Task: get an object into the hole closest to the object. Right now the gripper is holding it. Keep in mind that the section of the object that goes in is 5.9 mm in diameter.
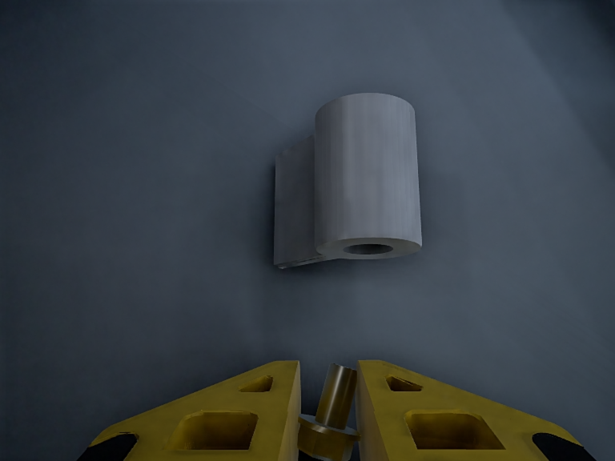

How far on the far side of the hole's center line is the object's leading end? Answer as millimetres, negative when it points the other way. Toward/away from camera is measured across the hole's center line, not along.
+7.5
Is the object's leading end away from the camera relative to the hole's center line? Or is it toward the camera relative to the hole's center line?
Away
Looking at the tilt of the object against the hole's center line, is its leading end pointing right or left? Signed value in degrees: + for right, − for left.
+16.0
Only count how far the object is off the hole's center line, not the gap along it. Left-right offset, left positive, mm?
4.9 mm
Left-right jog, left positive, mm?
-4.9 mm
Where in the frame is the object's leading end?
(344, 366)
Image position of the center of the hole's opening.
(367, 249)
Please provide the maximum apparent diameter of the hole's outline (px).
50 px
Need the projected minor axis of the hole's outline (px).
10 px
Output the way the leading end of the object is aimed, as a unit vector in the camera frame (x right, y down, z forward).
[0.28, -0.93, 0.22]
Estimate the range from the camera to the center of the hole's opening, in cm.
9.6 cm
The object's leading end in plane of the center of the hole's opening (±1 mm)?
No
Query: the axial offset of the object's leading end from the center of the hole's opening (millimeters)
21.7 mm
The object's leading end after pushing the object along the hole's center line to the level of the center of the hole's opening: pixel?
(343, 257)
